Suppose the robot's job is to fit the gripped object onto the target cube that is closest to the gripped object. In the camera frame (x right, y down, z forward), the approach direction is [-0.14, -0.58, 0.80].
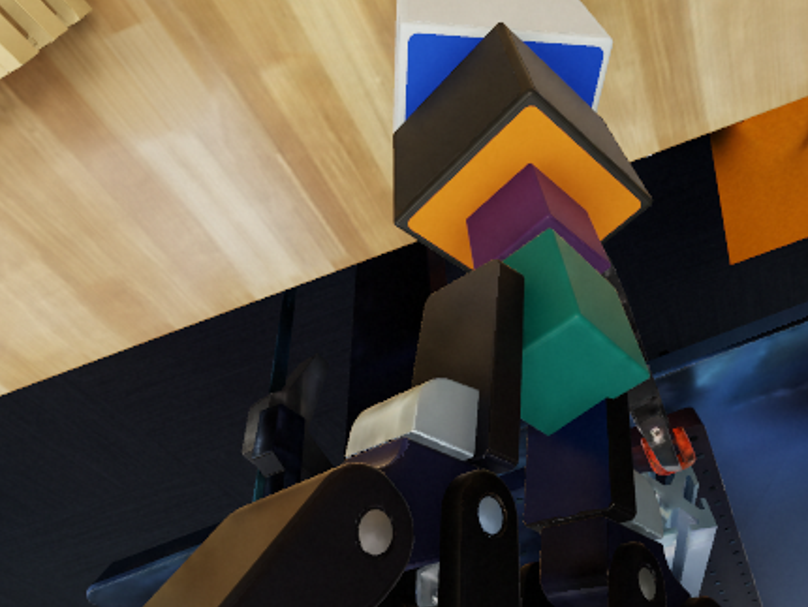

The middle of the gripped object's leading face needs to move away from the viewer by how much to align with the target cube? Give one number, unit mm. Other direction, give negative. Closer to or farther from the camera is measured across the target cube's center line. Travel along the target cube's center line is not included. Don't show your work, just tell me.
10.9
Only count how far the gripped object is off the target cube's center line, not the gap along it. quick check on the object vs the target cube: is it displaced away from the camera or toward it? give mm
toward the camera, 10.9 mm
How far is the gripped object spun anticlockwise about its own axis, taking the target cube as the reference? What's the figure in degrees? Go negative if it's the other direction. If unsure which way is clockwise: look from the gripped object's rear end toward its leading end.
-4
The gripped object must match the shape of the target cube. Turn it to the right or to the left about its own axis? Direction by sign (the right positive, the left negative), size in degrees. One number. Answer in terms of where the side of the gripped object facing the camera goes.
-4
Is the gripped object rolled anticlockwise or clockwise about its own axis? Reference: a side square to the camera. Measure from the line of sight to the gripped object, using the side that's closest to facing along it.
Anticlockwise
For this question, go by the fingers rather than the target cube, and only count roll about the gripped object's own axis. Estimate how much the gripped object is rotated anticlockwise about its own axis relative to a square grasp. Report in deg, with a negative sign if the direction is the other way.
-5
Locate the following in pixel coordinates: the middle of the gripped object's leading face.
x=538, y=289
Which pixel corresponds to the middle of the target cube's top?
x=544, y=272
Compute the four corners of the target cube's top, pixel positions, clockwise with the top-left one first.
x=473, y=278, x=549, y=214, x=613, y=267, x=540, y=323
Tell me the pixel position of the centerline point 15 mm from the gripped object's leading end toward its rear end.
x=551, y=341
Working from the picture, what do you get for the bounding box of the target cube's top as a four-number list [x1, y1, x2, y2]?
[473, 214, 613, 323]
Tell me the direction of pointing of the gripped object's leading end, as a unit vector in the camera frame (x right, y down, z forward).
[-0.13, -0.60, 0.79]
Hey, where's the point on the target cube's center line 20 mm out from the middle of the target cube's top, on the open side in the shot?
x=562, y=330
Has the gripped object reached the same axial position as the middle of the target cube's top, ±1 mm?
No
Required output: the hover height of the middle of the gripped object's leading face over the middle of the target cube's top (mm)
16.3
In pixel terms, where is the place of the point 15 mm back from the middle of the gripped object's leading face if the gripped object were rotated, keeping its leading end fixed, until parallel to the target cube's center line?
x=552, y=340
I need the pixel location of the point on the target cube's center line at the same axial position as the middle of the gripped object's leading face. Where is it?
x=558, y=319
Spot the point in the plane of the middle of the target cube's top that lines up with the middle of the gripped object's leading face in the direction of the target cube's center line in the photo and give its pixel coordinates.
x=525, y=243
